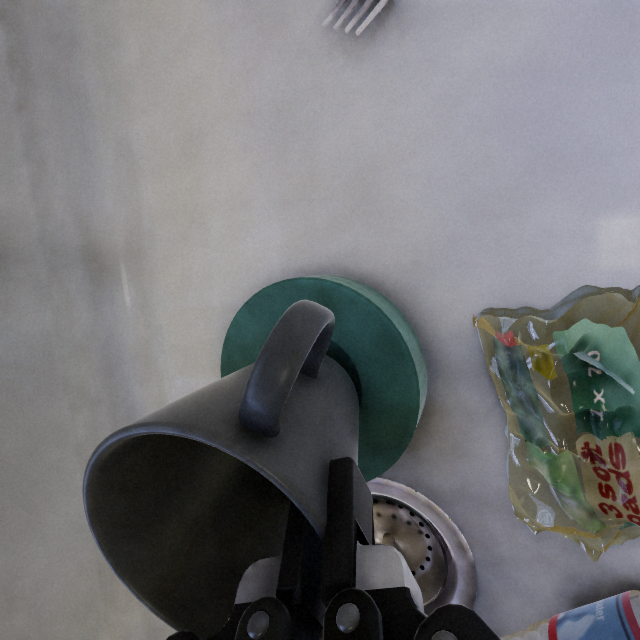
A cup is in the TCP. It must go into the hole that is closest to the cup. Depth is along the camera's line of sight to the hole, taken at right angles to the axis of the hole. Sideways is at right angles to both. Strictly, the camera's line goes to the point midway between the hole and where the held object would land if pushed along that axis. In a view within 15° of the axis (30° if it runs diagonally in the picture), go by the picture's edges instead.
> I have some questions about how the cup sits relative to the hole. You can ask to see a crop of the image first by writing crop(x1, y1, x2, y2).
crop(100, 250, 420, 570)
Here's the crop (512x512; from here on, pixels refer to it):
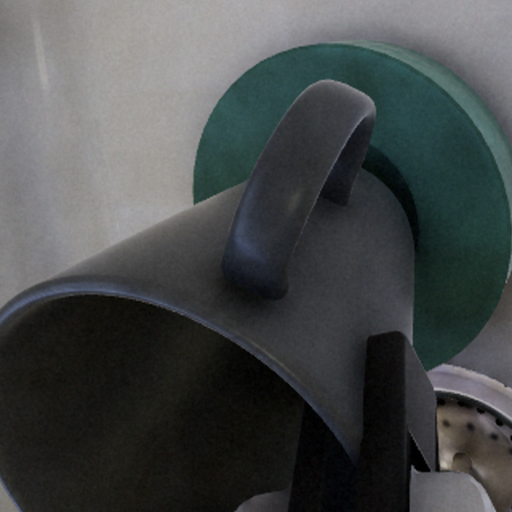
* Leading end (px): (331, 232)
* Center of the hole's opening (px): (333, 218)
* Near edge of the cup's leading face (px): (391, 188)
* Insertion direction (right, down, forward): [0.40, -0.15, 0.90]
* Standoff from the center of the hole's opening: 7 mm
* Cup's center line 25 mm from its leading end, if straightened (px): (296, 260)
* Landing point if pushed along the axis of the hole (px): (340, 225)
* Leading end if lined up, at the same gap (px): (324, 225)
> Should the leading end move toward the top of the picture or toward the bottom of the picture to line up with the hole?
Up
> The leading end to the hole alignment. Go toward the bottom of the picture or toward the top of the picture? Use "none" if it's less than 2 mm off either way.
Up
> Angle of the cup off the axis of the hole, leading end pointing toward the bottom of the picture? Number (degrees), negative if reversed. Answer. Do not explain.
-11
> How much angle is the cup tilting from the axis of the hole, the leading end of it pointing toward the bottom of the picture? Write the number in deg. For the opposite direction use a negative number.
-11
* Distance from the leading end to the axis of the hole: 4 mm
